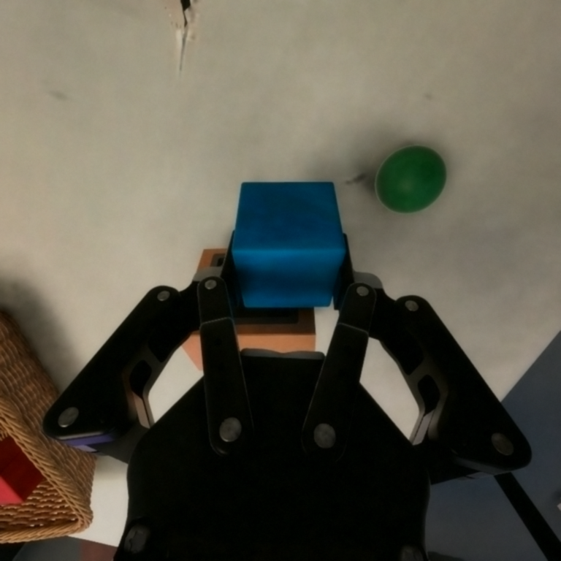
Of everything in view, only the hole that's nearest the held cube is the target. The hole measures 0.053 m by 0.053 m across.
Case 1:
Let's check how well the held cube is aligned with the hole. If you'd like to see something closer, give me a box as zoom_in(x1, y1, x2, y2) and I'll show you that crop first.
zoom_in(110, 70, 410, 370)
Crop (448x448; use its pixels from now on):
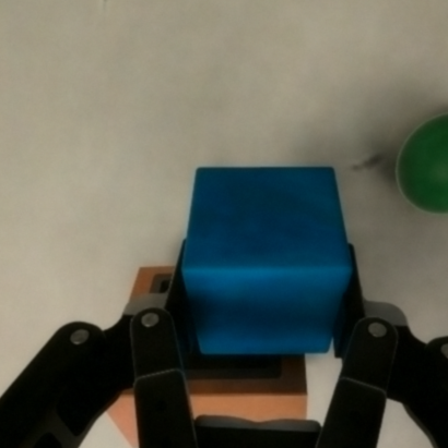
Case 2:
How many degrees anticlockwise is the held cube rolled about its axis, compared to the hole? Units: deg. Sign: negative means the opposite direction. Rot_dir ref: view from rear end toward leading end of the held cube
1
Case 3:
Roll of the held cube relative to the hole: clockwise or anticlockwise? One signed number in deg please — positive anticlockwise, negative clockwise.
1
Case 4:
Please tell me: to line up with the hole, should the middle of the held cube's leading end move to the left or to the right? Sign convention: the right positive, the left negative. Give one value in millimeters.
-24.2
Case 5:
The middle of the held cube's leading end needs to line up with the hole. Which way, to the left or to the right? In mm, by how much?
24.2 mm left
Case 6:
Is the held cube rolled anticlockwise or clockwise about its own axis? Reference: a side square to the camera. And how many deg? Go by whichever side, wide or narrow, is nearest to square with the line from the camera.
2° anticlockwise
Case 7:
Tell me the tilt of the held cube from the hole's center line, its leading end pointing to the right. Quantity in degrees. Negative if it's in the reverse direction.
-3
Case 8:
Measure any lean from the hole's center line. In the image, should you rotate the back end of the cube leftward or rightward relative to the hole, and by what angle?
Leftward, 3°
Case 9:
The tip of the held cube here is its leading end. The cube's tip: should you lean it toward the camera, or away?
toward
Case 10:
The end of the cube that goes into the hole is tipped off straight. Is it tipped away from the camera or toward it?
away
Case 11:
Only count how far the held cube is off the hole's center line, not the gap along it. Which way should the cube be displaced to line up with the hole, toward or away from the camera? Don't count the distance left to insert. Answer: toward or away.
away
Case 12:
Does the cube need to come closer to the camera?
No.
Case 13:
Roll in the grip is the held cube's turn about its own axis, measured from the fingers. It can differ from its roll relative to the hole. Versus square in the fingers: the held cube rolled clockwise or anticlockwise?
Anticlockwise
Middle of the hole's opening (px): [209, 319]
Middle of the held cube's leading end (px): [263, 303]
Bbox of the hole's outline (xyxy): [138, 276, 269, 370]
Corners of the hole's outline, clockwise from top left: [162, 280], [269, 276], [269, 368], [138, 370]
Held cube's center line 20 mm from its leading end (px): [264, 272]
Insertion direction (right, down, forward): [0.07, 0.66, 0.74]
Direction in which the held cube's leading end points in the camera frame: [0.01, 0.57, 0.82]
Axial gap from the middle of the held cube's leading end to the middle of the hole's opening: 9.0 mm
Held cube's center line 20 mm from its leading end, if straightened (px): [260, 268]
